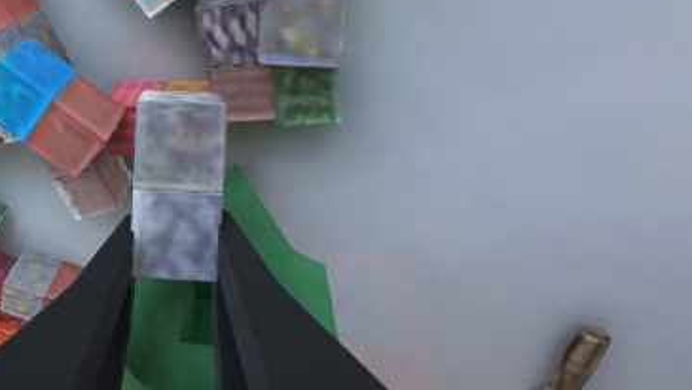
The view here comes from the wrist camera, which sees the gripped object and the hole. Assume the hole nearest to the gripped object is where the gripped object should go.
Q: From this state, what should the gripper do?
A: Tilt the gripped object's tail end 9.3° left and 19.8° to the near side, pivoting on its leading end. Roll it 10.5° clockwise, as seen from its tail end. Shift the gripped object 11.8 mm right and 1.0 mm to the far side. Then guide it straight in.
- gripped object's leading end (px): (174, 258)
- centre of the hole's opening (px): (226, 305)
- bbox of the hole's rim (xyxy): [179, 267, 270, 351]
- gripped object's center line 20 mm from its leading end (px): (177, 177)
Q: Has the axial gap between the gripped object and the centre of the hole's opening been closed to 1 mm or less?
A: no
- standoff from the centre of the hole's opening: 19.3 mm
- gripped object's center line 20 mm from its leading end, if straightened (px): (164, 192)
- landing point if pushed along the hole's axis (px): (182, 314)
